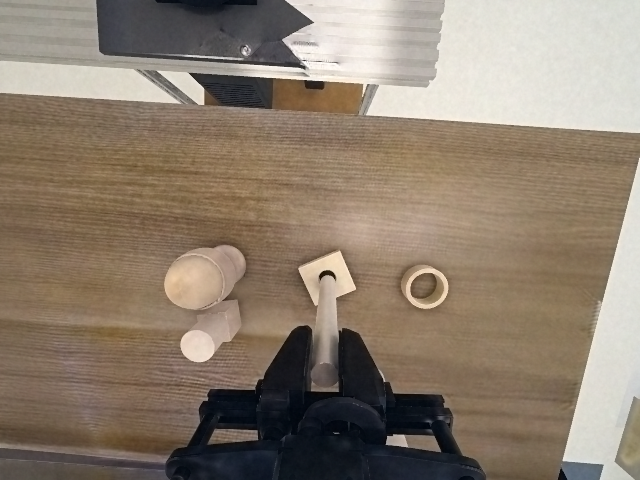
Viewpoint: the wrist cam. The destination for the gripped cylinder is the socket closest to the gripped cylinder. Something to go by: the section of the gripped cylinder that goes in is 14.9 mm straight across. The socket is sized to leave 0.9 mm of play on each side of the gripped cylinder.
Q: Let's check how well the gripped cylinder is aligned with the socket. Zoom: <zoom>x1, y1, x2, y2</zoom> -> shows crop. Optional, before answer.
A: <zoom>280, 240, 380, 340</zoom>
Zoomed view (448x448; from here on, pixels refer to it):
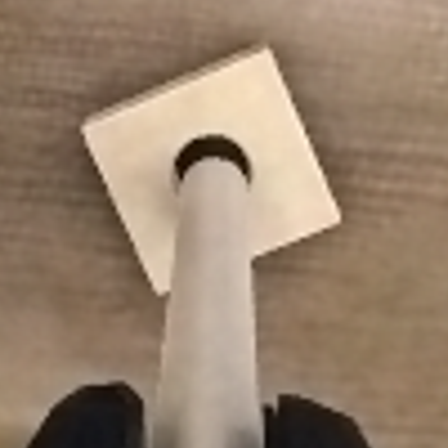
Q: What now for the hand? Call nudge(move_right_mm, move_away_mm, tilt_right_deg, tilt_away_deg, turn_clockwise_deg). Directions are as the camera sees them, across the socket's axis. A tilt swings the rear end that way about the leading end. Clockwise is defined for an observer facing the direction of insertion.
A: nudge(-0.4, -3.5, 1, -4, 0)
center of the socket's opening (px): (211, 173)
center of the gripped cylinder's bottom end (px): (214, 189)
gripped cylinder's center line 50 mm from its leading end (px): (214, 299)
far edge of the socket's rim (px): (212, 210)
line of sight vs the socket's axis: 18°
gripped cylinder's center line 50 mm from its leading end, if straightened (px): (217, 281)
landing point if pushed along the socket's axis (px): (214, 188)
